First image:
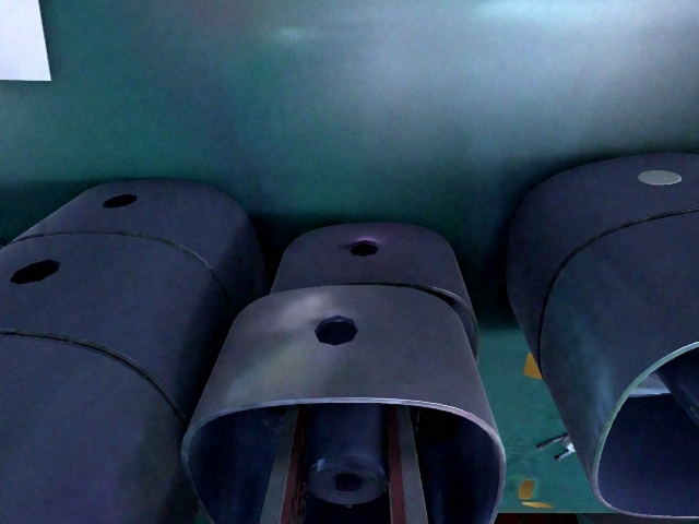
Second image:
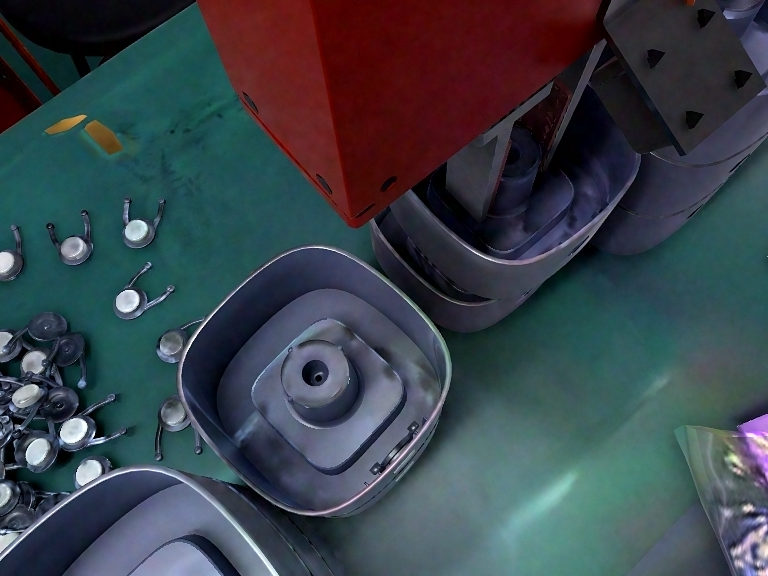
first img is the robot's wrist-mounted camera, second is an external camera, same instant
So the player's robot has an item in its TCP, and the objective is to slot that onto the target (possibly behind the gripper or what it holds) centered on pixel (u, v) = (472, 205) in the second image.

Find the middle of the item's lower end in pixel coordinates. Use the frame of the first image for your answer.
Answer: (350, 376)
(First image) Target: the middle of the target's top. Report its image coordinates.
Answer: (368, 369)
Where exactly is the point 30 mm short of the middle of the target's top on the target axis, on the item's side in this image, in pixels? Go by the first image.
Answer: (368, 443)
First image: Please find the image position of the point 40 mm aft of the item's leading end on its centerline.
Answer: (345, 491)
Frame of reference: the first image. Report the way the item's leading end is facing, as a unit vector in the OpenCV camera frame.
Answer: [0.03, -0.53, 0.84]
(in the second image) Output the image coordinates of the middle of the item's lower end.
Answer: (494, 197)
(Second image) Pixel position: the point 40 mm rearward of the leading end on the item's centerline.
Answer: (509, 148)
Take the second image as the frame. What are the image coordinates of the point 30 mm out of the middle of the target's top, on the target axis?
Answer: (479, 170)
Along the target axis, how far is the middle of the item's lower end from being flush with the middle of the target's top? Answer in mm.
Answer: 8 mm
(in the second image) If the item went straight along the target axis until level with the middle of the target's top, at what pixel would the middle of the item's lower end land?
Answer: (492, 206)
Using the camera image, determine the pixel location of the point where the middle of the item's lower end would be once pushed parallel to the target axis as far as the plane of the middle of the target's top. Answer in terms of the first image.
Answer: (350, 358)
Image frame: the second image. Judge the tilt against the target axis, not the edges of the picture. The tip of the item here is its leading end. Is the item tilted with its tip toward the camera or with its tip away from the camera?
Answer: It's tilted 1.8° with its tip away from the camera.
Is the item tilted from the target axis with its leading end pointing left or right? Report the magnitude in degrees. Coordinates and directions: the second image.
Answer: Left, 1.0 deg
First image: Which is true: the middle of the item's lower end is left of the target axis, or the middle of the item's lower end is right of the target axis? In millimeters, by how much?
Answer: Left, 7 mm
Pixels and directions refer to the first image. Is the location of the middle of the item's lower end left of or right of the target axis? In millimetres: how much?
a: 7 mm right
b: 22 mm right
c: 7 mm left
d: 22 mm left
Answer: c
